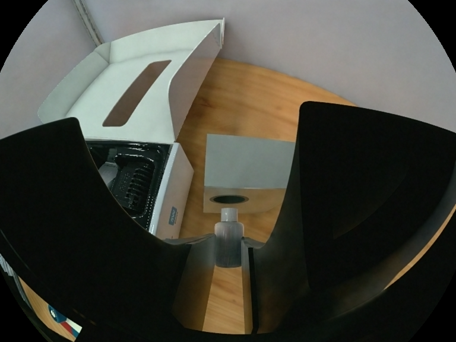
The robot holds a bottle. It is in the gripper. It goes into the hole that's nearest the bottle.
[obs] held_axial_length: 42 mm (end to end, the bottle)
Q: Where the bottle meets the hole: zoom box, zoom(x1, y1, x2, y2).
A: zoom(170, 140, 300, 270)
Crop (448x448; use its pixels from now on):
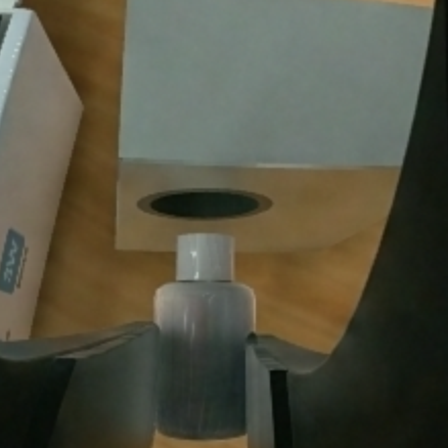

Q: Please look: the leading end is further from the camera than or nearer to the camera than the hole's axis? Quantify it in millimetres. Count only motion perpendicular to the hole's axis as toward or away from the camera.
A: 4.0 mm further

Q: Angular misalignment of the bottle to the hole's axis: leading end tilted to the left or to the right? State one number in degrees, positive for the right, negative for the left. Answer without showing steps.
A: 1

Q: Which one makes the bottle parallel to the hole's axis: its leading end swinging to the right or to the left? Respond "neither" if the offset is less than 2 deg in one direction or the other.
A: neither

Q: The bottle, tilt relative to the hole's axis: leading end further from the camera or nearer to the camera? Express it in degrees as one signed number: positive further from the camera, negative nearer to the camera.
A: -4

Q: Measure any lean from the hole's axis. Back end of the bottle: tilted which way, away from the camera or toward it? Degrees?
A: Away from the camera, 4°
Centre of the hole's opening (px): (204, 206)
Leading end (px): (205, 236)
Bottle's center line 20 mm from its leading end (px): (204, 332)
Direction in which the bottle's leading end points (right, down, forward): [0.01, -0.94, 0.34]
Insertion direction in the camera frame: [-0.01, -0.92, 0.40]

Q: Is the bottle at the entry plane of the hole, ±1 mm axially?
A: No
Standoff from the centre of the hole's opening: 5.7 mm
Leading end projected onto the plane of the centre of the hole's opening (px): (205, 210)
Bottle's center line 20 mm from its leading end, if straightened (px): (206, 332)
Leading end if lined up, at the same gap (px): (205, 233)
